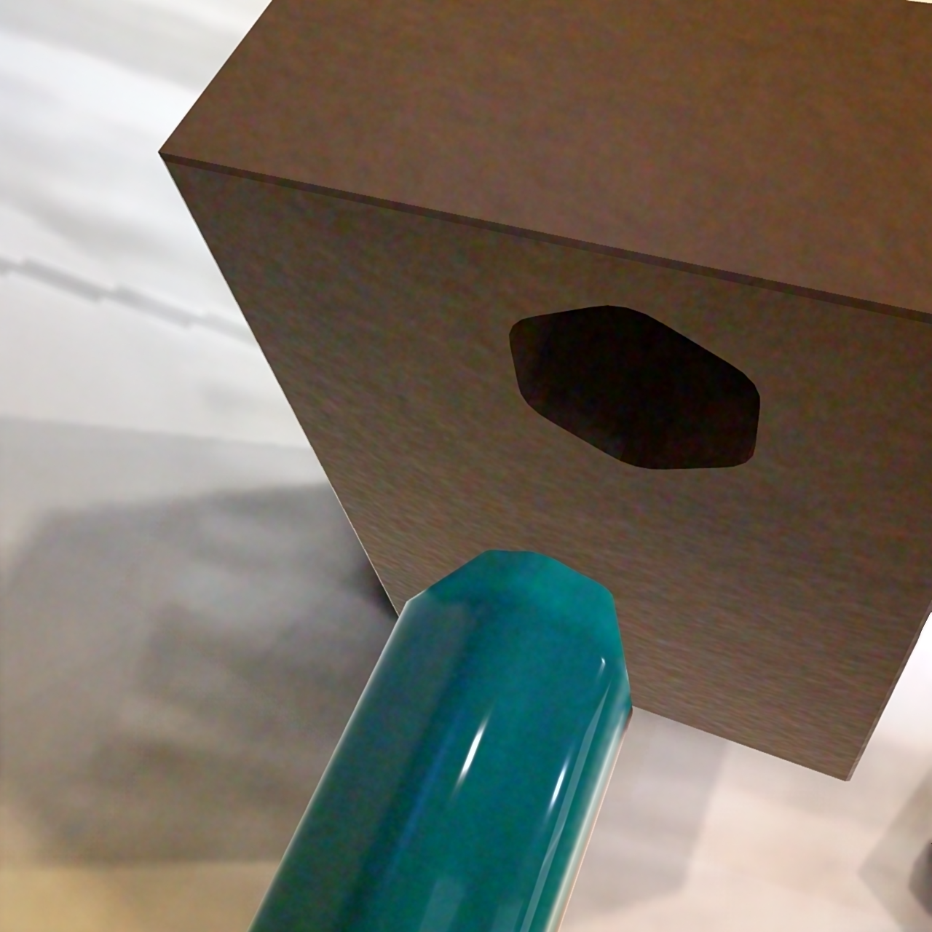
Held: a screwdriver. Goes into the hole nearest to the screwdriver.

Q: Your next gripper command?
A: It's lined up and straight, so slide it straight in.
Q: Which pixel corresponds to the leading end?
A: (553, 575)
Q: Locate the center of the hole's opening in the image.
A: (631, 395)
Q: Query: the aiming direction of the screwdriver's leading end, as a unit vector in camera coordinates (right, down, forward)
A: [0.39, -0.83, 0.41]
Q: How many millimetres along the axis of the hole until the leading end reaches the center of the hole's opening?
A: 19.6 mm
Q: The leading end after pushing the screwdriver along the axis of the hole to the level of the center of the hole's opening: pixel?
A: (630, 394)
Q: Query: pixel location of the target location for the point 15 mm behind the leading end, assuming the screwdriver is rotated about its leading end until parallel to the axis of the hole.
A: (484, 737)
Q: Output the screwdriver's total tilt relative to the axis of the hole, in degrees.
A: 2
